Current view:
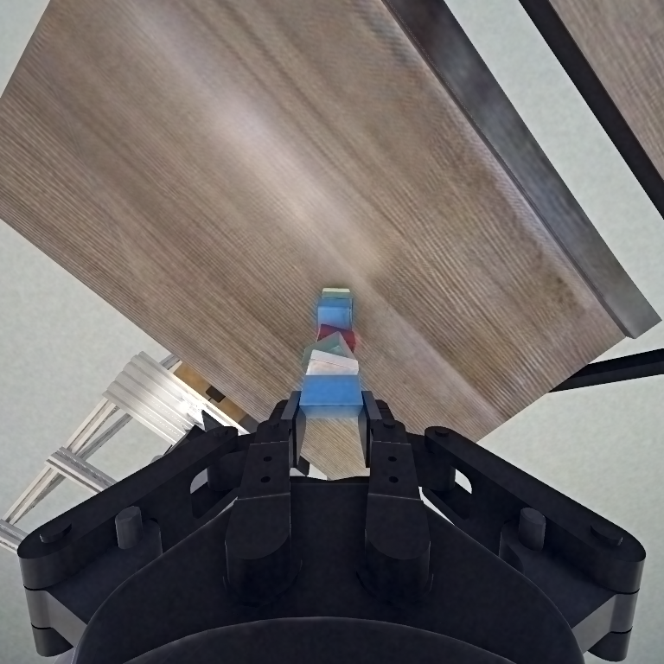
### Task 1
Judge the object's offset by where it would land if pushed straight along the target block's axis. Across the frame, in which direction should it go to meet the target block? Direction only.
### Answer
left
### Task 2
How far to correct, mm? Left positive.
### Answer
2 mm
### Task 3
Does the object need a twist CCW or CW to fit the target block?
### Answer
It needs a 16° twist CW.
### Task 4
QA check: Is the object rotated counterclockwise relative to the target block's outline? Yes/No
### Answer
Yes
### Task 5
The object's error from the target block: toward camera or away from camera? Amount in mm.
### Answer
Toward camera, 2 mm.
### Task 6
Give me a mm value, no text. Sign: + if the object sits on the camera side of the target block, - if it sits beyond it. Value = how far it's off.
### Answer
2
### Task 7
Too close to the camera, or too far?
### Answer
Too close.
